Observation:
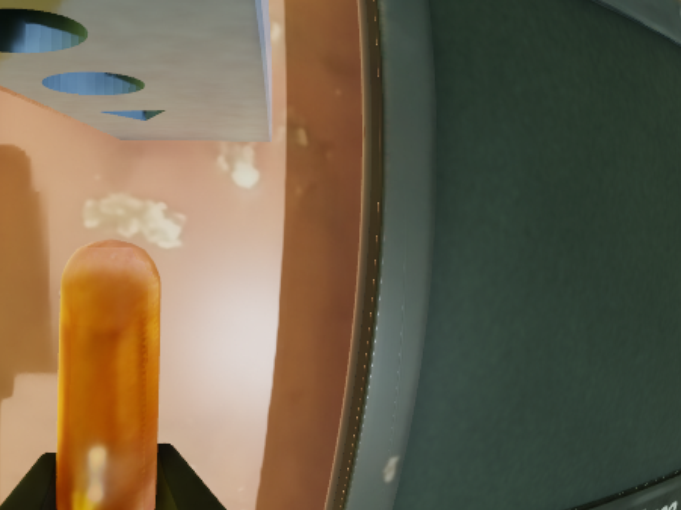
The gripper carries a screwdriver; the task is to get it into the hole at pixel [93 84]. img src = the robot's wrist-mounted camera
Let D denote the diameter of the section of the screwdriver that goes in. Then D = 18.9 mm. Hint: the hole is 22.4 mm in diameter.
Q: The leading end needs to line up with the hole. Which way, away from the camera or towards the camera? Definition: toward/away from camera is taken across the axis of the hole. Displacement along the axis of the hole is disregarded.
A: away

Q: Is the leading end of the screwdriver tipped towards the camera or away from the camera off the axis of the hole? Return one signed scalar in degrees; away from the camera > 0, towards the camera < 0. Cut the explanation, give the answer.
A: 8

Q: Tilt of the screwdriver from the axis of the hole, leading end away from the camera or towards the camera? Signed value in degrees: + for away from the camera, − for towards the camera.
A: 8

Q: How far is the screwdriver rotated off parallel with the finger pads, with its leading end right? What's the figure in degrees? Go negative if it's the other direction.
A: 0

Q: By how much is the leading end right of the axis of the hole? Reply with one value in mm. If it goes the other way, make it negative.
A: 4.6

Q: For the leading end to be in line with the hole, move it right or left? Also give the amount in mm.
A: 4.6 mm left
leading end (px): (111, 239)
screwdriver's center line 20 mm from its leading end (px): (109, 345)
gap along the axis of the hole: 32.9 mm
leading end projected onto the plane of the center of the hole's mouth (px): (116, 67)
